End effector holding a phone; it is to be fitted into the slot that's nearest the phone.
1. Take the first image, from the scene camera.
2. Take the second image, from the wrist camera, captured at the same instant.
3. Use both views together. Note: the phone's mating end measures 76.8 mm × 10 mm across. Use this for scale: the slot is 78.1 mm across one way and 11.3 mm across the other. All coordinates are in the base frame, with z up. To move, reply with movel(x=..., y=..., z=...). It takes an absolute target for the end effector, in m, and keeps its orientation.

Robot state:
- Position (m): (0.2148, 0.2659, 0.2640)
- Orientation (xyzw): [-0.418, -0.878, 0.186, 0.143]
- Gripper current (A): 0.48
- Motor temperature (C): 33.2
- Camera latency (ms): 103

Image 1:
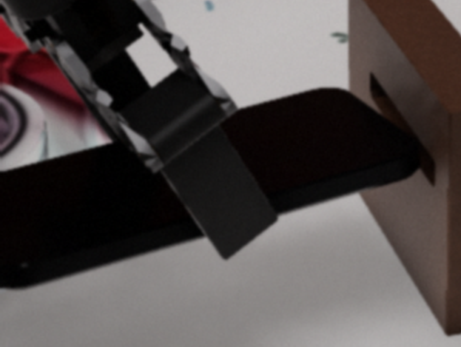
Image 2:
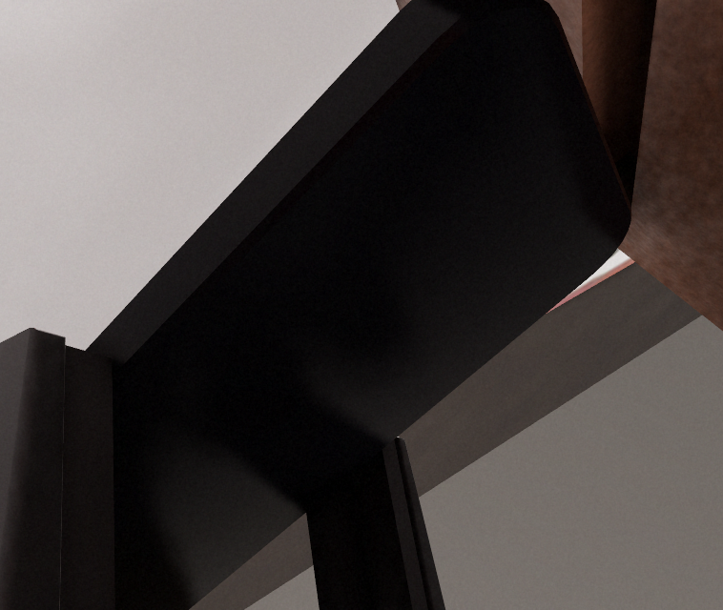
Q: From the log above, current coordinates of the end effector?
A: (0.2148, 0.2659, 0.2640)
